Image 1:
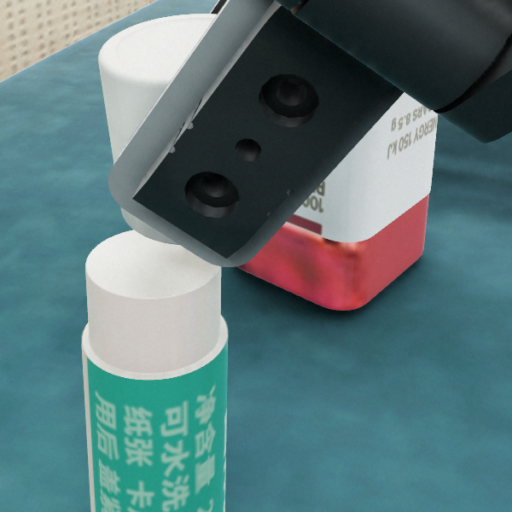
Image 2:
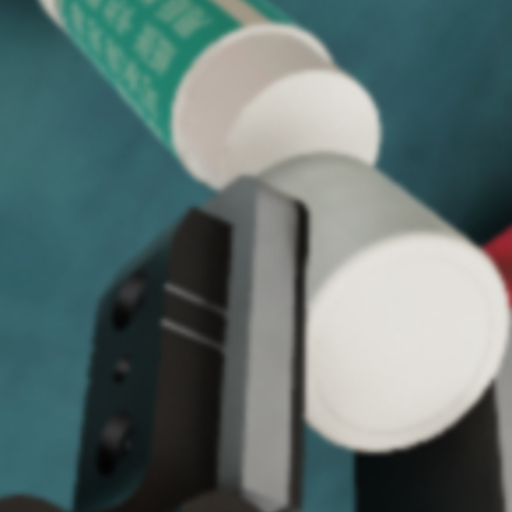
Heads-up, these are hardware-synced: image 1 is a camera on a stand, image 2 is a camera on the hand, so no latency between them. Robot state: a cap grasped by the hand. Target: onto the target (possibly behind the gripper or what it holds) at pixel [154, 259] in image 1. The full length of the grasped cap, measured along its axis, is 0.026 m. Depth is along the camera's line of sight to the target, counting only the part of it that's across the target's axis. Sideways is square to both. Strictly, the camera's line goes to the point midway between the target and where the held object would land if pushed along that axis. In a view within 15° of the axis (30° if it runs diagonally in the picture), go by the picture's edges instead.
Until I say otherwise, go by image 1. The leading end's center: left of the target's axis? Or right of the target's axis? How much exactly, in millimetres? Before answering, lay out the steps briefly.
Leading end at [202, 197], target at [154, 259]
Gap along the axis ≈ 12.4 mm
Pushed straight on, it lands at [202, 266]
Its miss has a component of 48.3 px right
Scale that way ≈ 6.2 px/mm
Offset = 48.3 / 6.2 = 7.8 mm
=> 7.8 mm right
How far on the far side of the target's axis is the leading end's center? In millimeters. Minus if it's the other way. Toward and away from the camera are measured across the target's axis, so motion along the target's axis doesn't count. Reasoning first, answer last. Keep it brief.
Image 1: leading end at [202, 197], target at [154, 259]
Image 2: leading end at [310, 252], target at [303, 152]
Let g be the gap along the axis, d the offset away from image 1's camera, and s the offset to the right in image 1
s ≈ 7.8 mm
In image 1 it looks 9.1 mm out along the axis: 0.86 g + 0.52 d - 0.02 s = 9.1
In image 2 it looks 8.1 mm across the axis (down is positive): -0.48 d + 0.88 s = 8.1
Solving: g = 12.3 mm, d = -2.6 mm
=> -2.6
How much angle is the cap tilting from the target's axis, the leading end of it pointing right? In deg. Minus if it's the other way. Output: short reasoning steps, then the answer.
Leading end at [202, 197]
20 mm back along its center line: [190, 81]
If it were straight, that would be at [201, 75]
The difference has a component of 11.2 px left
At about 6.86 px/mm, that's 11.2 / 6.86 = 1.6 mm
Its back end leans asin(1.6 / 20) = 5° that way, so its leading end points right
=> 5
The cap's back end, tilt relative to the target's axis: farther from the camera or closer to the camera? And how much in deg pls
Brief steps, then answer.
Leading end at [202, 197]
20 mm back along its center line: [190, 81]
If it were straight, that would be at [201, 75]
The difference has a component of 4.5 px closer to the camera
At about 2.2 px/mm, that's 4.5 / 2.2 = 2.0 mm
Its back end leans asin(2.0 / 20) = 6° that way, so its leading end points farther from the camera
=> 6° closer
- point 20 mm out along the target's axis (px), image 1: [150, 146]
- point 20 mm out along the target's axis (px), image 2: [381, 224]
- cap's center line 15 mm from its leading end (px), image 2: [362, 303]
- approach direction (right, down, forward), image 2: [-0.48, -0.50, 0.72]
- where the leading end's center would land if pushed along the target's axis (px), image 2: [266, 206]
